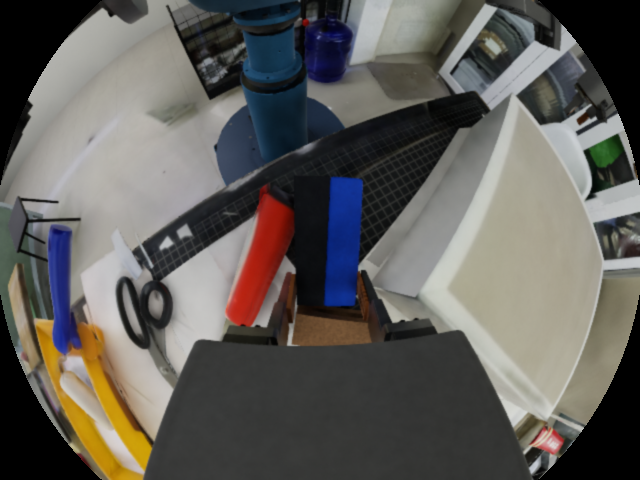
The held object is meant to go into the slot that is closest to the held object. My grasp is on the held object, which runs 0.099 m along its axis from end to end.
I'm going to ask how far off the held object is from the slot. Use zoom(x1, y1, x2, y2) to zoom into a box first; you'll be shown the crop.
zoom(150, 130, 390, 370)
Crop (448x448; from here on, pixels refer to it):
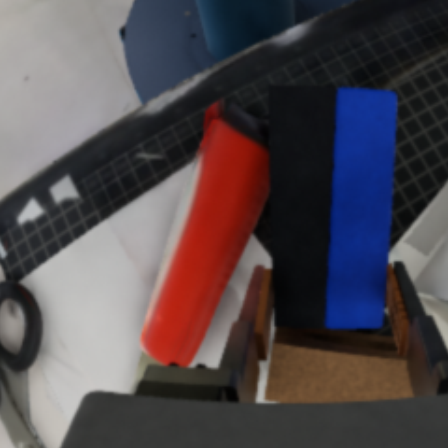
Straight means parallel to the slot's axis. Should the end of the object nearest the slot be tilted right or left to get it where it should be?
left
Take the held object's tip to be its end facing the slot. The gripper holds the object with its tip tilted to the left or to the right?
The tip is tilted to the right.
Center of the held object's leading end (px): (327, 327)
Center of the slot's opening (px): (356, 342)
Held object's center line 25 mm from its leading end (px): (329, 274)
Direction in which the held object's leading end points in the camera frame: [-0.03, 0.97, 0.23]
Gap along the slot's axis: 4.7 mm
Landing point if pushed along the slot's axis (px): (325, 337)
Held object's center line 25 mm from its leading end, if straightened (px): (339, 275)
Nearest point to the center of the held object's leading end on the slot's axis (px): (359, 333)
